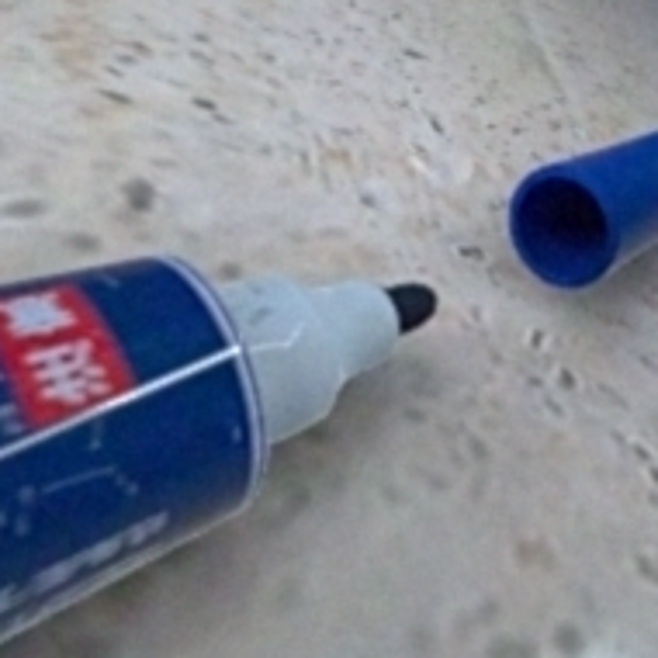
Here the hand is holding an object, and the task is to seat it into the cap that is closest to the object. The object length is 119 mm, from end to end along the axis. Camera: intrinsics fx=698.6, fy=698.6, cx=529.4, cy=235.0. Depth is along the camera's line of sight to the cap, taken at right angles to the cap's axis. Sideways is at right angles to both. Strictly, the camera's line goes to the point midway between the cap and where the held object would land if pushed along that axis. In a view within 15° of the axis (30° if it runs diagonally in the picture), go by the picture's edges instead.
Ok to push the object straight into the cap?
No. Swing the object's back end 5 degrees down in the image and 3 degrees towards the camera, pivoting on its leading end. Move the object 1.9 mm towards the camera. Then guide it straight in.
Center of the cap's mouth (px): (560, 228)
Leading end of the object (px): (433, 297)
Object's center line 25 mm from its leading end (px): (172, 391)
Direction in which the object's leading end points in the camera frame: [0.59, -0.18, 0.78]
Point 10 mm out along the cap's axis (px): (515, 249)
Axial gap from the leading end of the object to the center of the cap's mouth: 22.7 mm
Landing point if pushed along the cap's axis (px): (551, 239)
